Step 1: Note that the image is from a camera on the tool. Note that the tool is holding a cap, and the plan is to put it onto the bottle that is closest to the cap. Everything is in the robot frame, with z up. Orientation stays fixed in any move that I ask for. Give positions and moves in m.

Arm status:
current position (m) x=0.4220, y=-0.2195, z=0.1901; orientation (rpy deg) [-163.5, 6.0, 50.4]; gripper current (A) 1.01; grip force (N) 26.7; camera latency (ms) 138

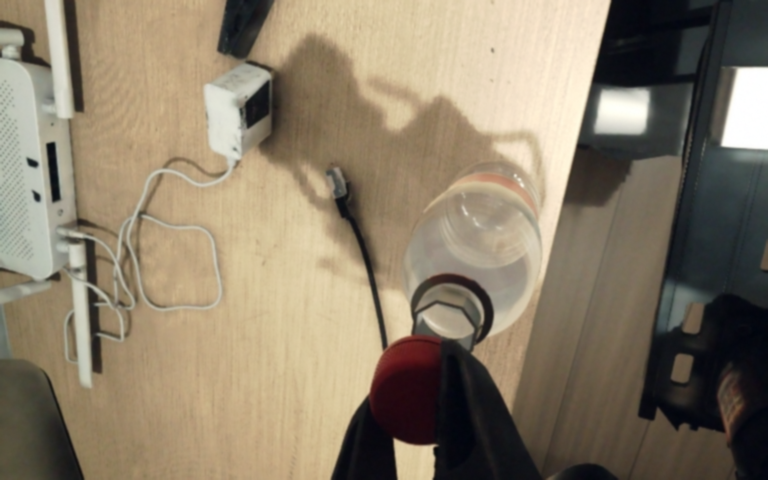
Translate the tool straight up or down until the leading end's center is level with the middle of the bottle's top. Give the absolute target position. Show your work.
Now at x=0.4220, y=-0.2195, z=0.1901
Move by x=0.0000, y=0.0000, z=-0.0251
x: 0.4220 + 0.0000 = 0.4220
y: -0.2195 + 0.0000 = -0.2195
z: 0.1901 - 0.0251 = 0.1650
=> x=0.4220, y=-0.2195, z=0.1650

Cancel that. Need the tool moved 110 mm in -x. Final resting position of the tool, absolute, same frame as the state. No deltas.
x=0.3120, y=-0.2195, z=0.1901
